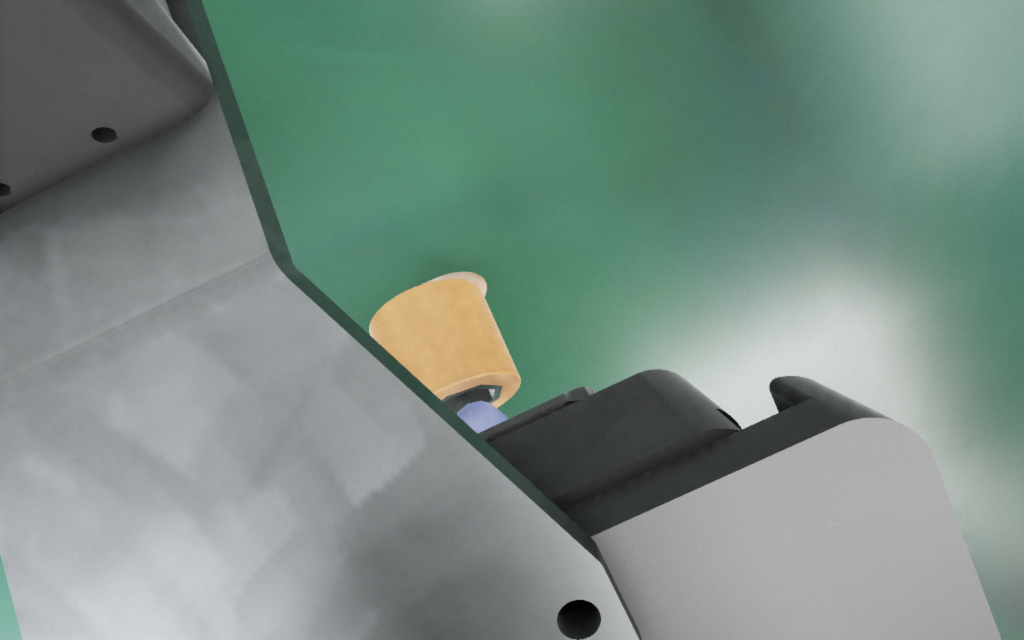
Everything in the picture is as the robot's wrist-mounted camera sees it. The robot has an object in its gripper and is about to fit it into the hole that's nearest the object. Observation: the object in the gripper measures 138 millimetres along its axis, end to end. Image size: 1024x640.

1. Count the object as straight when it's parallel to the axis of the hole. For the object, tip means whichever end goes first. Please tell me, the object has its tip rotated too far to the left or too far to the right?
Too far to the right.
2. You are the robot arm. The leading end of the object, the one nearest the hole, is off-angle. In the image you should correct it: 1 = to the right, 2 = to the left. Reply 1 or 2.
2
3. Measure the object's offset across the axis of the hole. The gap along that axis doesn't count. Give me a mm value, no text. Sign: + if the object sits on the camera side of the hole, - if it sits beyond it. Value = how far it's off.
1.7
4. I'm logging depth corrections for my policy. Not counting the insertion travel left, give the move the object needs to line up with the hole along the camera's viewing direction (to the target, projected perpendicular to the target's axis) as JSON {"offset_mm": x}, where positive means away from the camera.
{"offset_mm": 1.7}
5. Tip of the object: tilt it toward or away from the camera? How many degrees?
Toward, 14°
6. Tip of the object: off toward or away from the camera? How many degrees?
Away, 14°
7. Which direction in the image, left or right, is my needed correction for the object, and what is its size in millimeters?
Left, 2.2 mm
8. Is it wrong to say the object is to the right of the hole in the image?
No
